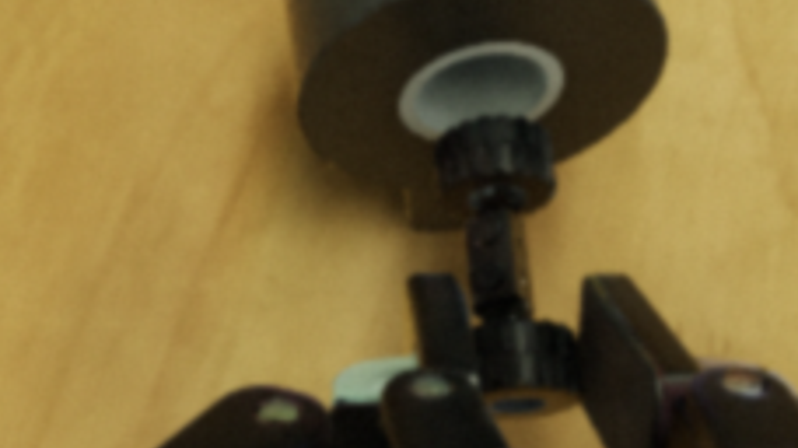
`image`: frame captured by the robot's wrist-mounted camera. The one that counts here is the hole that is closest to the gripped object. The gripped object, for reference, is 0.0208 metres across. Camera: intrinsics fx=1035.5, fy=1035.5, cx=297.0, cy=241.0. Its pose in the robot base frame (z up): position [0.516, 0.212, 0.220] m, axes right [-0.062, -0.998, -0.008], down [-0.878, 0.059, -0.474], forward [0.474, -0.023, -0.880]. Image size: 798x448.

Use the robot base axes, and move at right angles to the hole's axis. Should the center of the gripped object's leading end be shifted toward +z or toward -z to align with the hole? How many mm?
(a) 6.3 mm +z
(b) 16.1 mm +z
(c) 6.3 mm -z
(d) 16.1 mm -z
a
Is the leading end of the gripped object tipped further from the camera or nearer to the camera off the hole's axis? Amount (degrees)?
Nearer, 2°
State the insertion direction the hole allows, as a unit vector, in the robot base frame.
[1.00, 0.04, 0.00]
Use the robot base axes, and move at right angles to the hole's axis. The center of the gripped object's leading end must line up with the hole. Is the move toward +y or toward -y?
+y
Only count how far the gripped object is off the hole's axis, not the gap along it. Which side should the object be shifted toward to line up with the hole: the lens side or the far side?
the lens side
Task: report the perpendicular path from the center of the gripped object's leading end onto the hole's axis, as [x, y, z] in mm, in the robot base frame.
[-0.1, 1.8, 6.3]
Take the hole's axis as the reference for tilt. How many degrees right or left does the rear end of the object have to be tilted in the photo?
6° right.
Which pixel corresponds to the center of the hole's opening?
[480, 95]
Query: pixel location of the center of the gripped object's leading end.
[491, 142]
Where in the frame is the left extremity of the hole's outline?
[415, 112]
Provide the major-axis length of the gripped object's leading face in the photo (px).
117 px
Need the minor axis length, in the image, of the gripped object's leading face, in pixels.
57 px
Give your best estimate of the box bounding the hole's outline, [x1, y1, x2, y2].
[414, 53, 548, 134]
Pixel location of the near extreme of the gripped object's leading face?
[484, 113]
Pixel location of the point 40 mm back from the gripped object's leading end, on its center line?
[512, 354]
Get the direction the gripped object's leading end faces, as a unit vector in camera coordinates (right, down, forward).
[-0.01, -0.91, 0.42]
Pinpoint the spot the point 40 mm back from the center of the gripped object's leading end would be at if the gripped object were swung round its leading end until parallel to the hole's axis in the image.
[537, 347]
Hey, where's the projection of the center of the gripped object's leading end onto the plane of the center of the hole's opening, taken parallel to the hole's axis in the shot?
[485, 115]
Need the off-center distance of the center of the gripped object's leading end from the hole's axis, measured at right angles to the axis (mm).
6.6 mm
